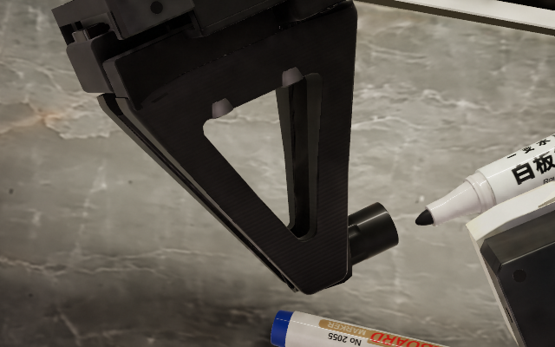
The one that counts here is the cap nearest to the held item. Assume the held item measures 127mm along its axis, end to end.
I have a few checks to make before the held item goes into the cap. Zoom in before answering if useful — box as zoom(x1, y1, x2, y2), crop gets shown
zoom(320, 140, 510, 330)
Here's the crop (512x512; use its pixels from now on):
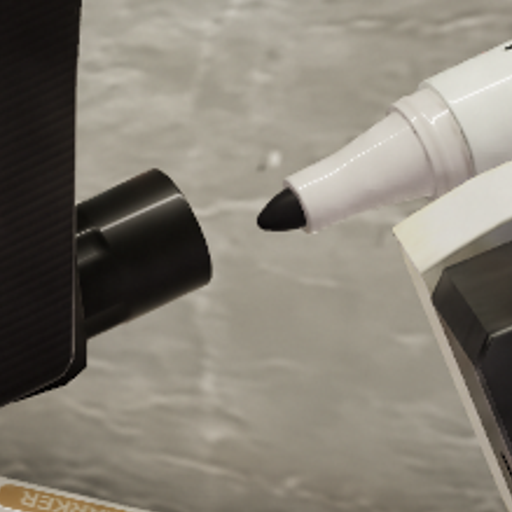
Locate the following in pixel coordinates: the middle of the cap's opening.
[180, 226]
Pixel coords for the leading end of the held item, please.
[257, 225]
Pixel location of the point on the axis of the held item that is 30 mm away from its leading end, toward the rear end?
[495, 115]
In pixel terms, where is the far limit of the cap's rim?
[166, 233]
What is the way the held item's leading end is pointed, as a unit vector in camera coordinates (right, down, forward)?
[-0.90, 0.40, -0.16]
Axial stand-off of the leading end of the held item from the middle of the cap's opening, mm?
8.4 mm
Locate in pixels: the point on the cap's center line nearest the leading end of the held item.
[246, 194]
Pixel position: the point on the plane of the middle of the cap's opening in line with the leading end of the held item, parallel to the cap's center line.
[191, 256]
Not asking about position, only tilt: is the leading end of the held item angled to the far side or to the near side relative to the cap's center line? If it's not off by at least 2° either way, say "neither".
far side
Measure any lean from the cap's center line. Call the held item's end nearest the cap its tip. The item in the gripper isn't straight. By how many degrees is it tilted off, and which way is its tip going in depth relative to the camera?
4.1°, tip away from the camera
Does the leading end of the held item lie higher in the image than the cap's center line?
no
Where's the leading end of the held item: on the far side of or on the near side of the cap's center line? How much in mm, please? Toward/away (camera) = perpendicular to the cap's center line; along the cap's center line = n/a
far side, 1.1 mm
